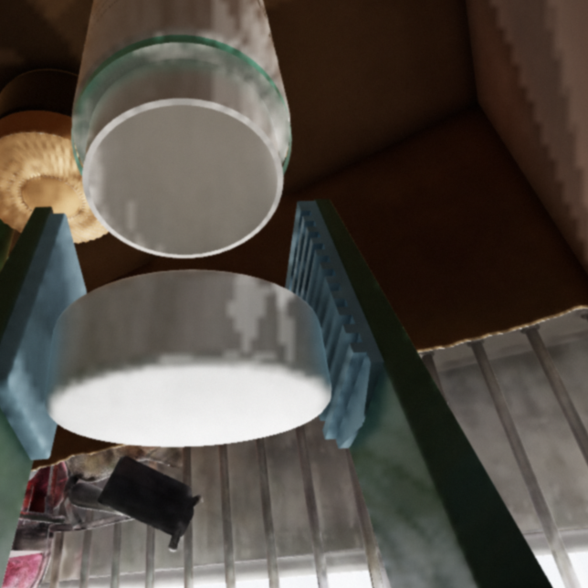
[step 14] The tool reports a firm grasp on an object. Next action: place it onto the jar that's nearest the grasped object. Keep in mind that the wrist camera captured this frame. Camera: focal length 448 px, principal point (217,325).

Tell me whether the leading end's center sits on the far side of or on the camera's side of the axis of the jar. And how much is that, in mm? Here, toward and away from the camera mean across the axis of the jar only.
far side, 9 mm
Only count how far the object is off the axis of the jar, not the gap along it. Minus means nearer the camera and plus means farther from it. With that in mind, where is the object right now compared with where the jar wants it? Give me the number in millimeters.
+9 mm
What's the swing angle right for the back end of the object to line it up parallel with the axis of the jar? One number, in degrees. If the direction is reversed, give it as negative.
0
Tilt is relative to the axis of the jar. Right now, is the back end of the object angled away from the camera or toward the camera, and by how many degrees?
Away from the camera, 5 degrees
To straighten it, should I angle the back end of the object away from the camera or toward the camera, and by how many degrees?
Toward the camera, 5 degrees
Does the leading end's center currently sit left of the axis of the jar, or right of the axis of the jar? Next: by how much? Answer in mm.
0 mm
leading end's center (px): (189,339)
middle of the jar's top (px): (184,193)
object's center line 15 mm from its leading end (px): (191,413)
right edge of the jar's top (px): (282,192)
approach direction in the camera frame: [-0.06, -0.85, 0.53]
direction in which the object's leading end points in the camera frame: [-0.05, -0.89, 0.46]
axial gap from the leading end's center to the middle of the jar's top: 32 mm
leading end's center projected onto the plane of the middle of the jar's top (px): (186,223)
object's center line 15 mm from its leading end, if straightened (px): (191,411)
